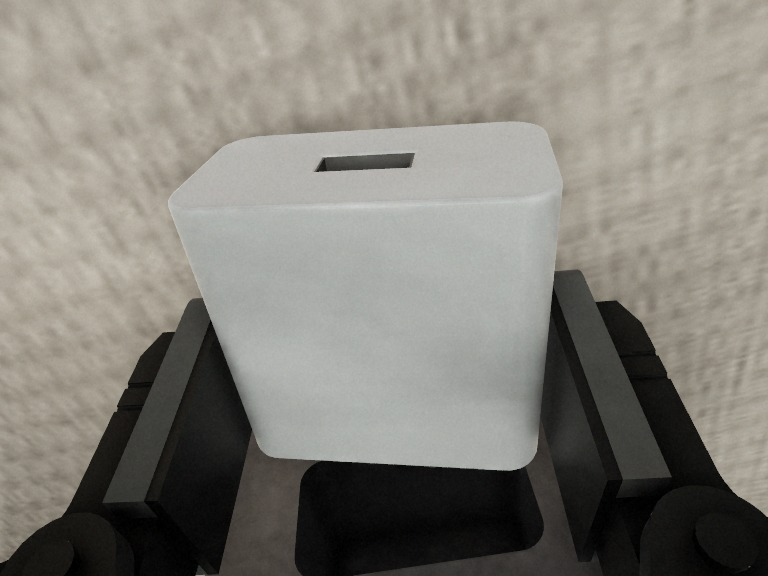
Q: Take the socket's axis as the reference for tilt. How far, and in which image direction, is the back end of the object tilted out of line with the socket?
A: 3° to the right
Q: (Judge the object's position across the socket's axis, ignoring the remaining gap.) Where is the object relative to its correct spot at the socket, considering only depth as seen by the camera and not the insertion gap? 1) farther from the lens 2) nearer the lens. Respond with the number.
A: 1
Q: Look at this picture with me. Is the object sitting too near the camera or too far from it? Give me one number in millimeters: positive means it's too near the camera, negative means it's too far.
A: -2 mm
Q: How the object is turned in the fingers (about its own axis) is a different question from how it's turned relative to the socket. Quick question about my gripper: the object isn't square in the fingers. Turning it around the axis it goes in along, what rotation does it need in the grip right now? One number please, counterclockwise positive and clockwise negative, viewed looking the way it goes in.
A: 7°
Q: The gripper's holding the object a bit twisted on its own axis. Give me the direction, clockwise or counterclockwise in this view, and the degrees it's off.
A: Clockwise, 7°
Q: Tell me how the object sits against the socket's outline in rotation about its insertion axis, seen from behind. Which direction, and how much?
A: Clockwise, 12 degrees
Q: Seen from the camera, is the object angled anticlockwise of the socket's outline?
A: No
